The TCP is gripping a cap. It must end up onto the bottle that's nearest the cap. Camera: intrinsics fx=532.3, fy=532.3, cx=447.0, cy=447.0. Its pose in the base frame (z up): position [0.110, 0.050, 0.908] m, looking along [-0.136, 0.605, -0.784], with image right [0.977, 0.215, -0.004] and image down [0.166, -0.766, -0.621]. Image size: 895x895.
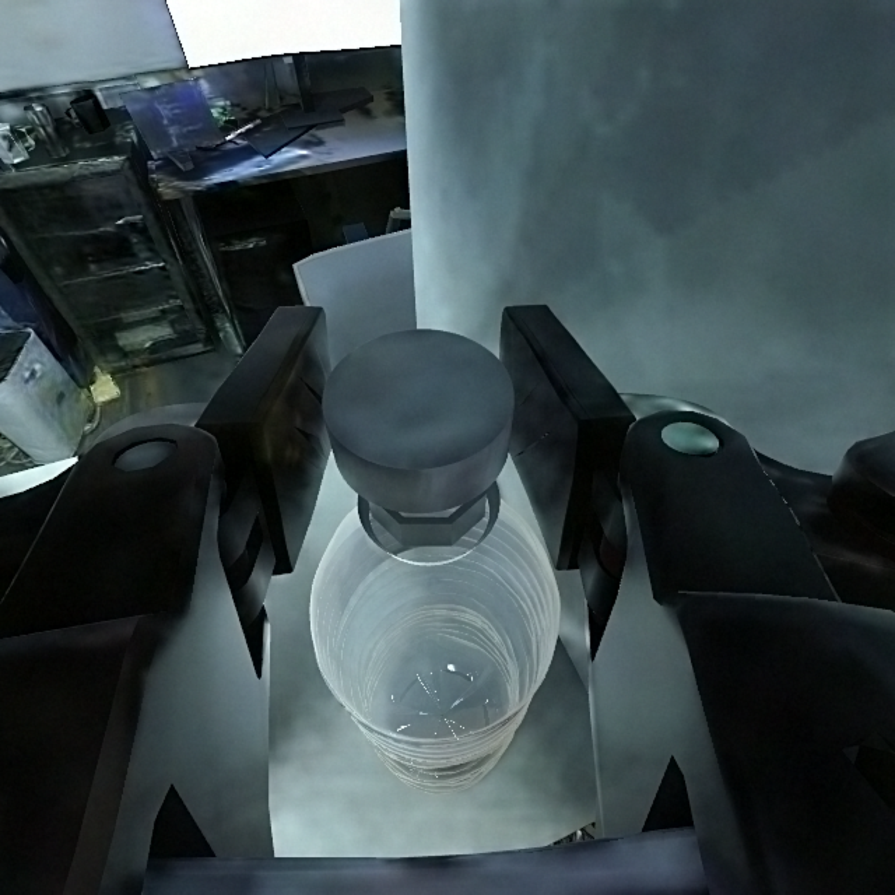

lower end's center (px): x=421, y=438
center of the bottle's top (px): x=427, y=473
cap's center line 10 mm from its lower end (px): x=418, y=395
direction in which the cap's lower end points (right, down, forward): [0.01, 0.61, 0.79]
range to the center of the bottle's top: 9.5 cm
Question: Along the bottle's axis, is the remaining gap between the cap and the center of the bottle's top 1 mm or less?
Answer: no
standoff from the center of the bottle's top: 12.0 mm
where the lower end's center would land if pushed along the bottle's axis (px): x=424, y=481
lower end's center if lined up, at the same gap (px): x=424, y=429
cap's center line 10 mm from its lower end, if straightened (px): x=418, y=395
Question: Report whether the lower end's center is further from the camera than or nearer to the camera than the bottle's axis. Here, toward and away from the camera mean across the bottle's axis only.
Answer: nearer
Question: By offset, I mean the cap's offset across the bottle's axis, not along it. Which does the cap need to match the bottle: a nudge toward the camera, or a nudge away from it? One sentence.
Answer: It needs a nudge away from the camera.
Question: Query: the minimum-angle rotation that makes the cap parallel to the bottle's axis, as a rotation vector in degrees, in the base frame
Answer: [-1, 0, 0]
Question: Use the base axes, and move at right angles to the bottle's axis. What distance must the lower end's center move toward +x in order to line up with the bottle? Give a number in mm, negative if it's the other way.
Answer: 0.0
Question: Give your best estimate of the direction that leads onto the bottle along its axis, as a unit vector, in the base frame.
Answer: [0.00, 0.00, -1.00]
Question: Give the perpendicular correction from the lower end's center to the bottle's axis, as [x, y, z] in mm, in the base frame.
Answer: [0.0, 2.0, 0.0]
